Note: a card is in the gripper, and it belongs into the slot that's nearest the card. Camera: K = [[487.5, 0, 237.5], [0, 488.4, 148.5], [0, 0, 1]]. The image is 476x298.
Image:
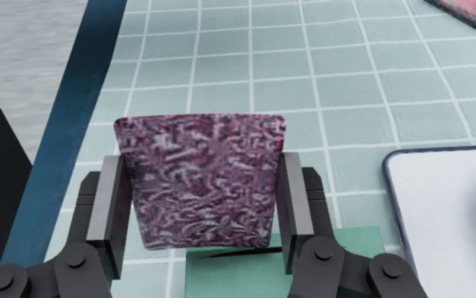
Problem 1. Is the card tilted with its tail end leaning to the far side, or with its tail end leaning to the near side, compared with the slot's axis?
near side
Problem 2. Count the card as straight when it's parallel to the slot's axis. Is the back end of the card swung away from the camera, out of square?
No
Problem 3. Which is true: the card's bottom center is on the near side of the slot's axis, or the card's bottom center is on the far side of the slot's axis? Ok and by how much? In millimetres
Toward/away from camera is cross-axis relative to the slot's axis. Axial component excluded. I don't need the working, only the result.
far side, 3.9 mm
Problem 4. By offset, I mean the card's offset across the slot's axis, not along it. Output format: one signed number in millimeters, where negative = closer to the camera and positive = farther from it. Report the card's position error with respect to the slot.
3.9
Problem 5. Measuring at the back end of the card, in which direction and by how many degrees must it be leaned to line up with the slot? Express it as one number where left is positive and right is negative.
+5°
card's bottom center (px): (207, 248)
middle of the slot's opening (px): (272, 250)
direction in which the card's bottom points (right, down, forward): [-0.02, 0.65, 0.76]
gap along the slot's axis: 2.4 mm
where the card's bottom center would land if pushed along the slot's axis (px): (207, 251)
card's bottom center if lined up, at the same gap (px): (272, 247)
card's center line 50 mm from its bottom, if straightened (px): (191, 175)
